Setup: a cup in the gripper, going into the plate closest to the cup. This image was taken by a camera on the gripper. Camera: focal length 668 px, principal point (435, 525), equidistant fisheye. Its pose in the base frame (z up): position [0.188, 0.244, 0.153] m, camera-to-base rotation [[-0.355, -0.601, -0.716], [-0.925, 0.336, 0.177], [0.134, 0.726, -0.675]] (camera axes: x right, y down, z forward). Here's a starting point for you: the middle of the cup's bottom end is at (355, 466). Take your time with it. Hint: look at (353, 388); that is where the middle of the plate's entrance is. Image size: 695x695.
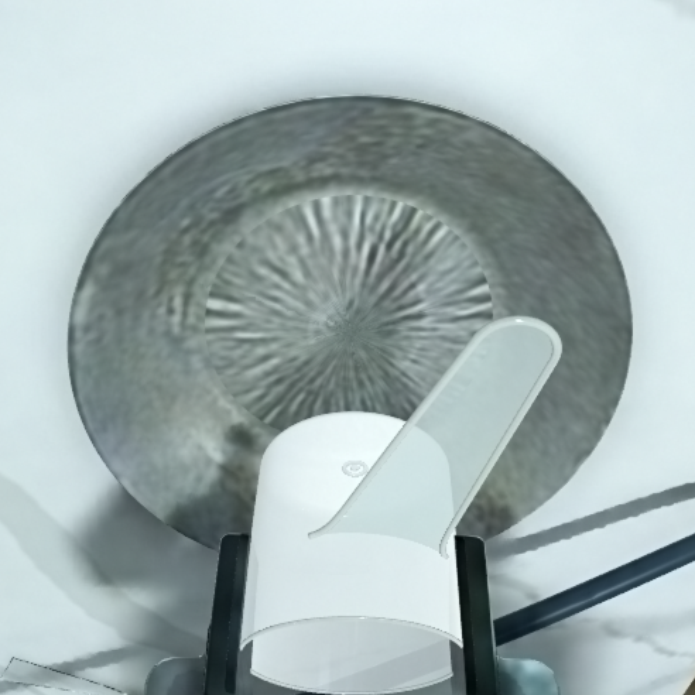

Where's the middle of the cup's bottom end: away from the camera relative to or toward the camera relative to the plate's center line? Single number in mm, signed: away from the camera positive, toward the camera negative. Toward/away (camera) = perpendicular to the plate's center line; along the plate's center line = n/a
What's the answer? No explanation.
18.0

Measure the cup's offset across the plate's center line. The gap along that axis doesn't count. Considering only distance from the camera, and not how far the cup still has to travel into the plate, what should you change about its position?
Move it closer to the camera

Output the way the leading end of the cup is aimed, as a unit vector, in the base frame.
[0.17, -0.16, -0.97]

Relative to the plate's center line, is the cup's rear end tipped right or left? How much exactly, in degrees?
left, 5 degrees

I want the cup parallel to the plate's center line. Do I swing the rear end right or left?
right

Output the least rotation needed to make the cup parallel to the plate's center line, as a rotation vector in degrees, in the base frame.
[9, 10, 0]

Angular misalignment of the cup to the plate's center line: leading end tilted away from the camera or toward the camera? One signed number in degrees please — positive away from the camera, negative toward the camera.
-13

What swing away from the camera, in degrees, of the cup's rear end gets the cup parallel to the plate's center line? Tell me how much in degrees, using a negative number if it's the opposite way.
-13

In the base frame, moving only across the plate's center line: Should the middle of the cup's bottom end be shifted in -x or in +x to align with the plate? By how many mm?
+x, 16.3 mm

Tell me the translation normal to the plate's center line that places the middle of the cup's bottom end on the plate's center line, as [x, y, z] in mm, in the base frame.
[16.3, -7.7, 0.0]

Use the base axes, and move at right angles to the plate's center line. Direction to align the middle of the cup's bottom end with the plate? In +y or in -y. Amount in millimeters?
-y, 7.7 mm
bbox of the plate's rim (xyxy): [72, 101, 628, 571]
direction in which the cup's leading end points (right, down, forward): [-0.05, -0.86, 0.51]
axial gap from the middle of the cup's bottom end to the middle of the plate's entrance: 6.8 mm
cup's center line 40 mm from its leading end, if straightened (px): (365, 601)
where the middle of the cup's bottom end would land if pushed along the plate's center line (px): (353, 448)
